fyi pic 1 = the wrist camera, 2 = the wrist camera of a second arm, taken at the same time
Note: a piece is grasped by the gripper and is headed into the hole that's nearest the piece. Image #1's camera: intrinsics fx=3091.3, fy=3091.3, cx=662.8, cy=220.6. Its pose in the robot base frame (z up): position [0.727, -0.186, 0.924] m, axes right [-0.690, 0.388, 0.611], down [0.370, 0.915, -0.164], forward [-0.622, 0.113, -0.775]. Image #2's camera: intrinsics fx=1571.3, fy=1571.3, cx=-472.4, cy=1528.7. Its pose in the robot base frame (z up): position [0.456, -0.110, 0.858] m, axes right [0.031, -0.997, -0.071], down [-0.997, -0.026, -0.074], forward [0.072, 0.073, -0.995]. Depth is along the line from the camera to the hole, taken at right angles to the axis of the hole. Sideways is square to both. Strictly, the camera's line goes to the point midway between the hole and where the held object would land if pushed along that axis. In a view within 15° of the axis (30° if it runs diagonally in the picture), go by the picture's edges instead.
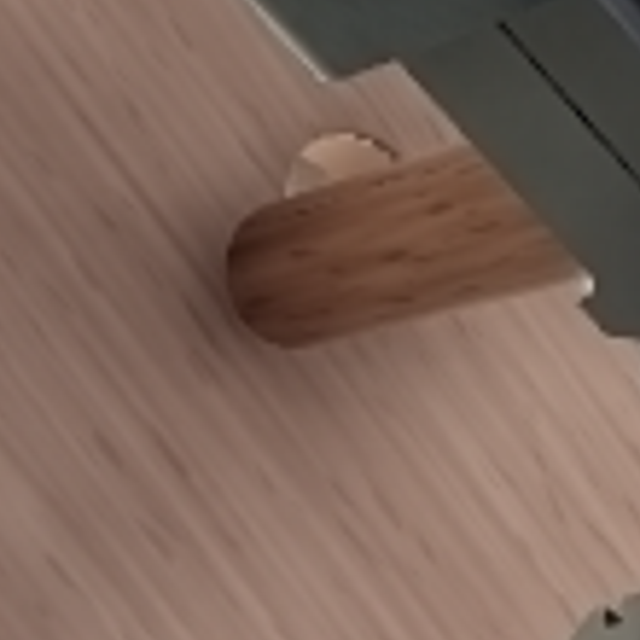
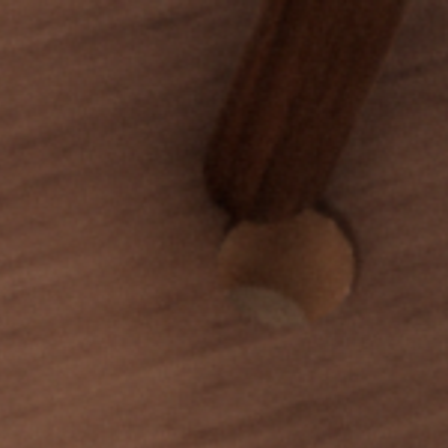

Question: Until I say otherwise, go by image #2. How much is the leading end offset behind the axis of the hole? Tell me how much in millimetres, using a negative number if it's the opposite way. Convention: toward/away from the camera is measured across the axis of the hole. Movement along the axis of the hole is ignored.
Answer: 7.1
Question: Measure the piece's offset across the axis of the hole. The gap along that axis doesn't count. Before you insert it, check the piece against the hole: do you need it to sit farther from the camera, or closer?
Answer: Closer
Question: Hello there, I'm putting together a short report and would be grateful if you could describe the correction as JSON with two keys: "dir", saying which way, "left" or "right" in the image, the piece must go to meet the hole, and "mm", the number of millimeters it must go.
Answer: {"dir": "right", "mm": 5.4}
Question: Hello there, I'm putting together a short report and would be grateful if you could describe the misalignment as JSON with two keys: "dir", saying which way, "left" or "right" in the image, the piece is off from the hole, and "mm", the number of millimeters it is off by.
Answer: {"dir": "left", "mm": 5.4}
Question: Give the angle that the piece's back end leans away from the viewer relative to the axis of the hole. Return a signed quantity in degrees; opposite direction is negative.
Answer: 1
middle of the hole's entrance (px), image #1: [356, 209]
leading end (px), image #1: [287, 275]
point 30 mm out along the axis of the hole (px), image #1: [573, 142]
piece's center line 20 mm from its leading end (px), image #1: [422, 238]
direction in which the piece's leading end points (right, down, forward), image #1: [-0.60, 0.15, 0.79]
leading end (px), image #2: [265, 171]
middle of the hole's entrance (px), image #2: [289, 258]
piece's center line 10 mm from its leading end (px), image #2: [309, 63]
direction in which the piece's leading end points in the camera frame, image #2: [0.07, 0.10, 0.99]
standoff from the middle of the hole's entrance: 0.3 mm
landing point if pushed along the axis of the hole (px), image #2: [263, 174]
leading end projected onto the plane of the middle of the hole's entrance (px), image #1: [286, 276]
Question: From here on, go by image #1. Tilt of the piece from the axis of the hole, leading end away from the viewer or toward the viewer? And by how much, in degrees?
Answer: 1° away
